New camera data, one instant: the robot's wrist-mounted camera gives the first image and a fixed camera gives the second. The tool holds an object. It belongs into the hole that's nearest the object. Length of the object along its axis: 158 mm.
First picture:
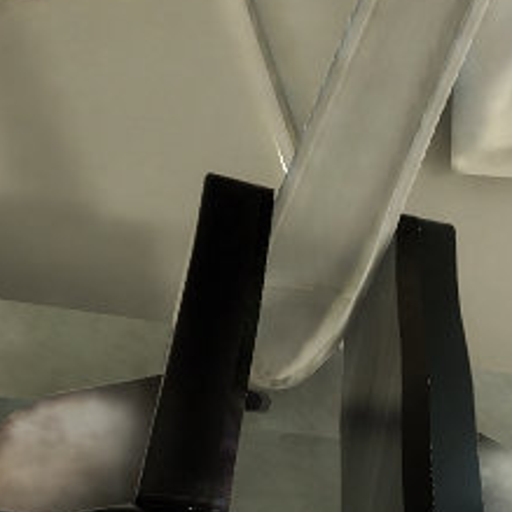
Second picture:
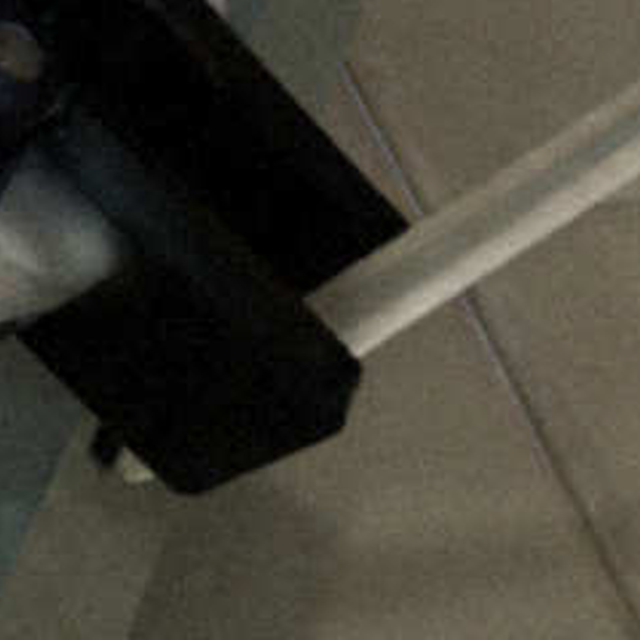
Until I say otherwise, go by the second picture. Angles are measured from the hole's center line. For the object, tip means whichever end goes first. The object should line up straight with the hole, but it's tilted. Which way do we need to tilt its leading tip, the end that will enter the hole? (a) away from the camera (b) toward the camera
b
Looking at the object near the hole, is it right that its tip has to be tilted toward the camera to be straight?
Yes
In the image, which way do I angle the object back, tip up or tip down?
Tip up
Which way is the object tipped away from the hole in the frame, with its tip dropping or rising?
dropping
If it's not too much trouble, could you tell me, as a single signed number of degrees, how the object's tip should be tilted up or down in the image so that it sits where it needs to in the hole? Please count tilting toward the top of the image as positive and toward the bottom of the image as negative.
+11.6°
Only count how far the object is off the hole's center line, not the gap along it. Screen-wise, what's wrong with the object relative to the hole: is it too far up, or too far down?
It's too far down on the screen.
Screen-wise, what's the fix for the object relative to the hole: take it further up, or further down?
Take it further up on the screen.
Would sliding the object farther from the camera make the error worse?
No
